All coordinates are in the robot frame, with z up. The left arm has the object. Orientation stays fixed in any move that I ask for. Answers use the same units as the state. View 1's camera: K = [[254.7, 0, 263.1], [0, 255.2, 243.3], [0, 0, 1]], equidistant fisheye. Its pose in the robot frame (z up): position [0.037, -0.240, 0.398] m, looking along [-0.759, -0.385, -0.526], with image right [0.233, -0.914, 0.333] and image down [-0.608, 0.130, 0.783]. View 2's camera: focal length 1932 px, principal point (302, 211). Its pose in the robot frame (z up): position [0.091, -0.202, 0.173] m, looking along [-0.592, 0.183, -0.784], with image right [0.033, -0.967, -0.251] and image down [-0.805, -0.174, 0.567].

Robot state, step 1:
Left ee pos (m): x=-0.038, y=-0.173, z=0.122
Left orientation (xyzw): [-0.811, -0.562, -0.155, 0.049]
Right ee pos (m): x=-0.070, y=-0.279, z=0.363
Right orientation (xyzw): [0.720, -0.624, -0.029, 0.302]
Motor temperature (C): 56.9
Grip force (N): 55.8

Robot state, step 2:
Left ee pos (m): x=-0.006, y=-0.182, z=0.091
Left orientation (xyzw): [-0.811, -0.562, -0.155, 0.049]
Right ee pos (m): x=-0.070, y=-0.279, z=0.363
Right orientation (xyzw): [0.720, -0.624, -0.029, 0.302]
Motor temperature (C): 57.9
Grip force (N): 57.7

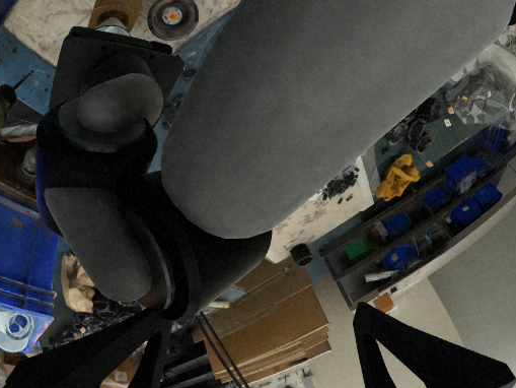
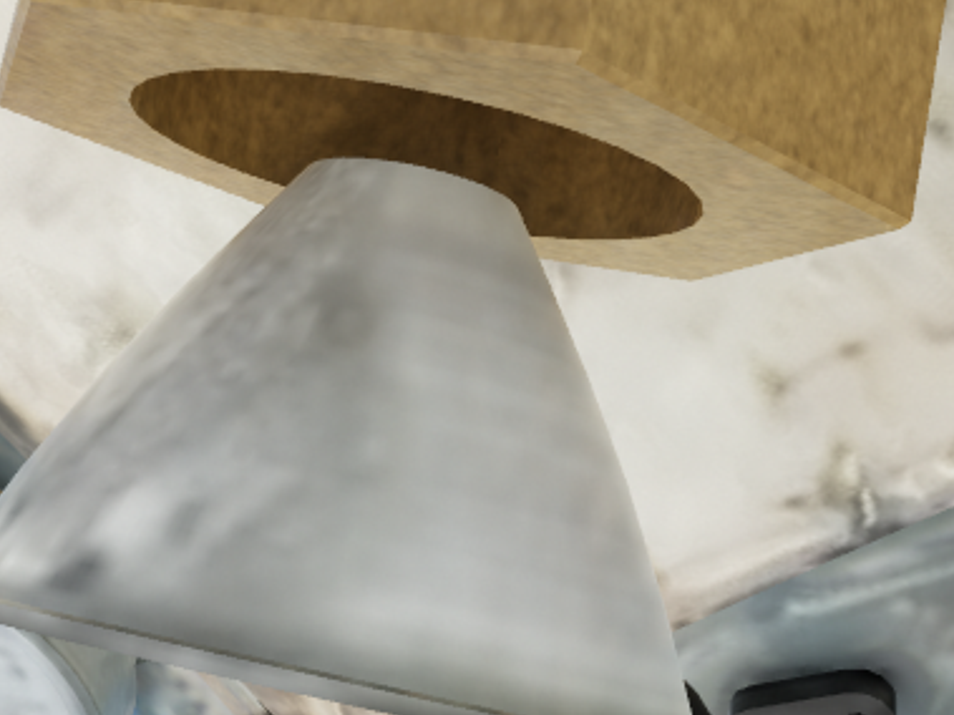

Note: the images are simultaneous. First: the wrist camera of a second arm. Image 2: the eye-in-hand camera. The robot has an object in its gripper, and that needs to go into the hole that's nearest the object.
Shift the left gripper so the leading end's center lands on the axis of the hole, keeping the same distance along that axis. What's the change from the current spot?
x=-0.001, y=0.001, z=-0.001

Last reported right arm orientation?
[0.720, -0.624, -0.029, 0.302]

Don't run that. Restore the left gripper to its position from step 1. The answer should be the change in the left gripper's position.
x=-0.032, y=0.009, z=0.031
